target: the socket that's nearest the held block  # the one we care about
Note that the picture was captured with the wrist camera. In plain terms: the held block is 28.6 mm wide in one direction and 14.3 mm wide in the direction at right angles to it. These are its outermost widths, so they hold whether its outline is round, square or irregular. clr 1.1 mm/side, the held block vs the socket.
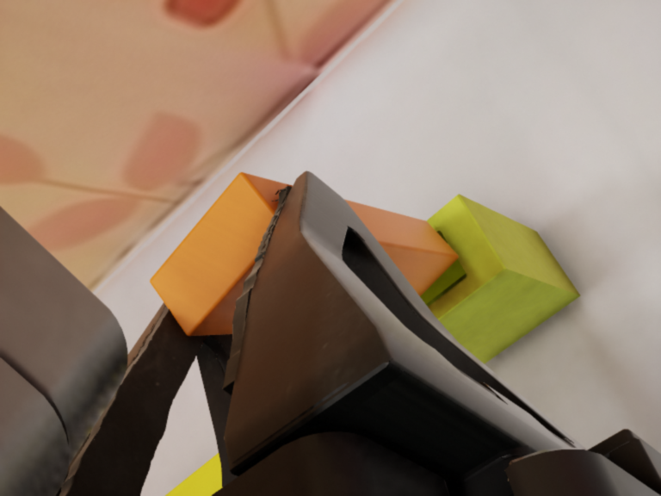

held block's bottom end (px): (407, 274)
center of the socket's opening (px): (412, 284)
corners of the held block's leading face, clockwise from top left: (426, 219), (460, 256), (389, 328), (358, 291)
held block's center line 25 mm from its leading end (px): (368, 270)
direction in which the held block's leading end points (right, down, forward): [0.48, 0.07, 0.88]
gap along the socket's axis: 5 mm
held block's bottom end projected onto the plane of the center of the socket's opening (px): (416, 277)
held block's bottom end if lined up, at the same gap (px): (403, 282)
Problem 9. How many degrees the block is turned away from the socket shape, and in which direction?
8.1° counterclockwise
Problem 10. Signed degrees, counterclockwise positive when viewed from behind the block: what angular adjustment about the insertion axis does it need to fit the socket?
-8.1
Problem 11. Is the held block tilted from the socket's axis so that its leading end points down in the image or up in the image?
up
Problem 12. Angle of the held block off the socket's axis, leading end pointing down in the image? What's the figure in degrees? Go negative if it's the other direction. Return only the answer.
-4.1
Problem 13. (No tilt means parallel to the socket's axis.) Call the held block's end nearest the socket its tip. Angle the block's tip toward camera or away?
toward
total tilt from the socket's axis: 11.0°
